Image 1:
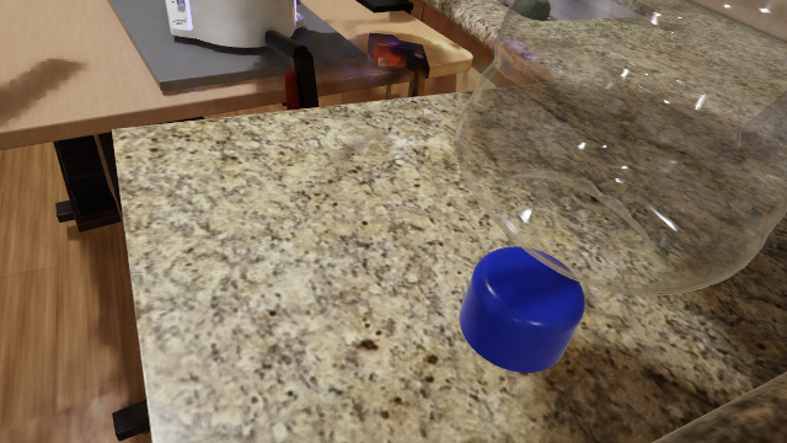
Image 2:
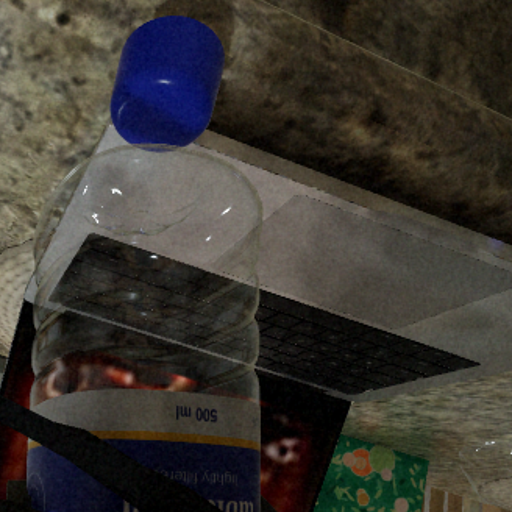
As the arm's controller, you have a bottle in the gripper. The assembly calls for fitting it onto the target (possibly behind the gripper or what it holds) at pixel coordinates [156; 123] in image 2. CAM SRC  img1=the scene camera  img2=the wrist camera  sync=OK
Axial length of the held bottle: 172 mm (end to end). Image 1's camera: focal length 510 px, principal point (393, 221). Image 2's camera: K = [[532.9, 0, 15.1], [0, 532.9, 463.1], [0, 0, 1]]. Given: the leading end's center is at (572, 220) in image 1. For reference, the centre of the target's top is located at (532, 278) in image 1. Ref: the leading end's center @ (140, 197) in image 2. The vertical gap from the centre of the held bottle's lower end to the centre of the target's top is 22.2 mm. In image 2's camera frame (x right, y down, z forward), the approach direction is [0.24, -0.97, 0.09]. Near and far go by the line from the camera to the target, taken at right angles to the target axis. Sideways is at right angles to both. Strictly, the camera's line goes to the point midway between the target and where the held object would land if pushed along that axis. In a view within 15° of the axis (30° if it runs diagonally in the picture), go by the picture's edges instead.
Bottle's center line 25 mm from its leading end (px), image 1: (630, 125)
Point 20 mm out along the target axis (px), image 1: (557, 221)
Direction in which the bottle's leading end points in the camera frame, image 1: [-0.30, 0.79, 0.53]
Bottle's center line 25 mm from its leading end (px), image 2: (139, 277)
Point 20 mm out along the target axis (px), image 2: (142, 184)
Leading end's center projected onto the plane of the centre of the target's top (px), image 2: (156, 131)
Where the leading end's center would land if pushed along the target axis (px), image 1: (542, 284)

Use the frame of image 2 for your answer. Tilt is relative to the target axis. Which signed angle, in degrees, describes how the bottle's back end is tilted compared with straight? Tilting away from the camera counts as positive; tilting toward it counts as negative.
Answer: +2°

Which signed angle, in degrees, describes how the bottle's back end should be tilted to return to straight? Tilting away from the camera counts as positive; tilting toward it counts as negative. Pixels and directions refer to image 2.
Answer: -2°

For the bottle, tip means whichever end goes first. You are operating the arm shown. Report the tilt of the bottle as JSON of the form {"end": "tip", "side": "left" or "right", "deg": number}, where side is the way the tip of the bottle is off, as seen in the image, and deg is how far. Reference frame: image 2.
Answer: {"end": "tip", "side": "left", "deg": 12}

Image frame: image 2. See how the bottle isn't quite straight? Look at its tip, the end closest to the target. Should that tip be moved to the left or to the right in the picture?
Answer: Right

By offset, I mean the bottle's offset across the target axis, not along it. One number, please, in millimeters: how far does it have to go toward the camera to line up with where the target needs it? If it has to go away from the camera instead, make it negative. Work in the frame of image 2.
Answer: +3.0 mm
